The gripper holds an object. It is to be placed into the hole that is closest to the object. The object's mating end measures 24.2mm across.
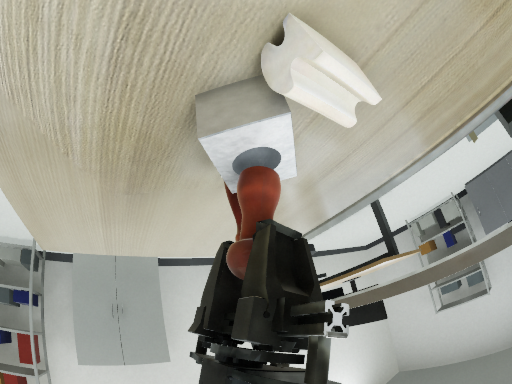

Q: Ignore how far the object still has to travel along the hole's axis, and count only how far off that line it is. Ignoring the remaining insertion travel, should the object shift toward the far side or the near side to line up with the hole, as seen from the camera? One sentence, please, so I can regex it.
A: It should shift toward the near side.

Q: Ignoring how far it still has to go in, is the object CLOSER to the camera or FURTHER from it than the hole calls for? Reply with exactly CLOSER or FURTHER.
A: FURTHER

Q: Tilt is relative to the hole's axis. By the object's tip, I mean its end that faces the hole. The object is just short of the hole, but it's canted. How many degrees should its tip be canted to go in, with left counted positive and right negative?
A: +13°

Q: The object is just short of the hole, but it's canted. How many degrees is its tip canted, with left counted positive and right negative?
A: -13°

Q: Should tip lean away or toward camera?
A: toward

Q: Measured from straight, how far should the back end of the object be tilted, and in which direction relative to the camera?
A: 6°, away from the camera
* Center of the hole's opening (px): (256, 162)
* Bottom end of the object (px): (259, 178)
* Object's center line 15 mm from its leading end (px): (258, 200)
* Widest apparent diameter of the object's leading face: 41 px
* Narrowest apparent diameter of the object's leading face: 24 px
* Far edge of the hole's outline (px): (260, 175)
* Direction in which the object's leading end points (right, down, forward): [0.04, -0.84, 0.54]
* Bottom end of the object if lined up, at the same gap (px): (258, 169)
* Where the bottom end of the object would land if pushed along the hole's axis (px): (257, 172)
